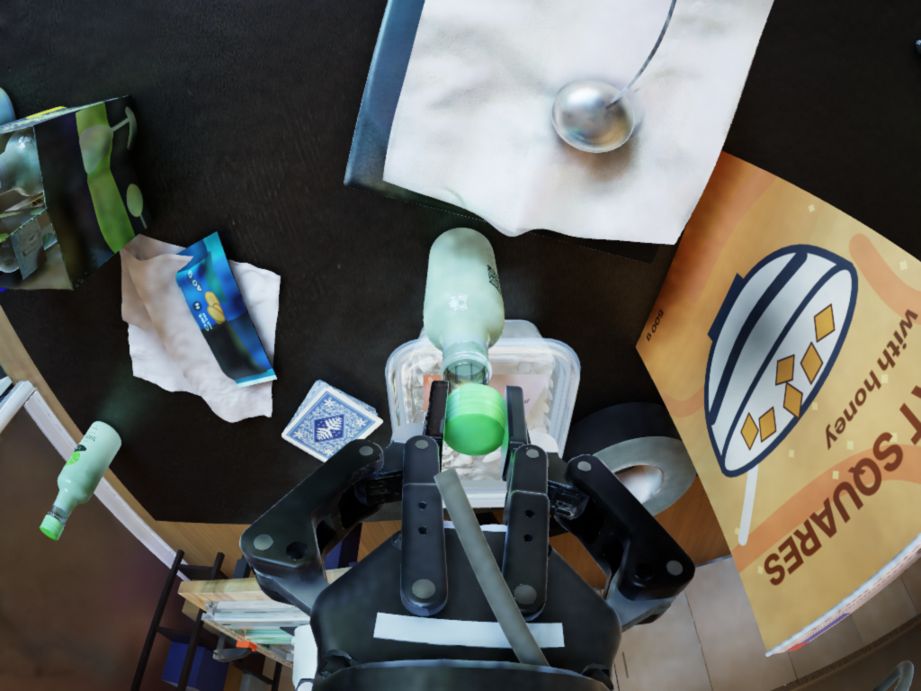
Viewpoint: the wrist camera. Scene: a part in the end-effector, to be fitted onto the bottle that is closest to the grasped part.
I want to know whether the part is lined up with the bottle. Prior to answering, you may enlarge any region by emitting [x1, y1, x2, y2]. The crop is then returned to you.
[420, 320, 550, 450]
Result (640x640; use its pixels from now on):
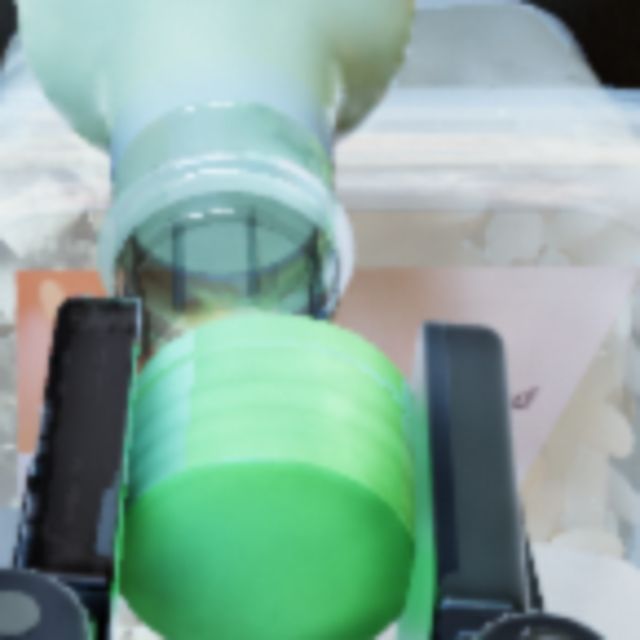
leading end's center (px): [272, 424]
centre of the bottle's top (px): [231, 377]
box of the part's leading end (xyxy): [127, 311, 419, 527]
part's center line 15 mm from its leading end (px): [265, 548]
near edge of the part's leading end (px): [268, 310]
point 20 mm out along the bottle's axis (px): [236, 530]
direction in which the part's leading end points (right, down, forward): [0.06, -0.58, 0.81]
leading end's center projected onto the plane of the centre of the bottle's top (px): [267, 322]

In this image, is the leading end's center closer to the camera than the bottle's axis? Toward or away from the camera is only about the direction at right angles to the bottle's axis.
yes

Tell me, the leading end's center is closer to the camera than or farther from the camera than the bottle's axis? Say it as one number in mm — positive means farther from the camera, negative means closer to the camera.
-6.5

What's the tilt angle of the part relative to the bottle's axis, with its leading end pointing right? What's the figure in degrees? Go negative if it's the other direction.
4
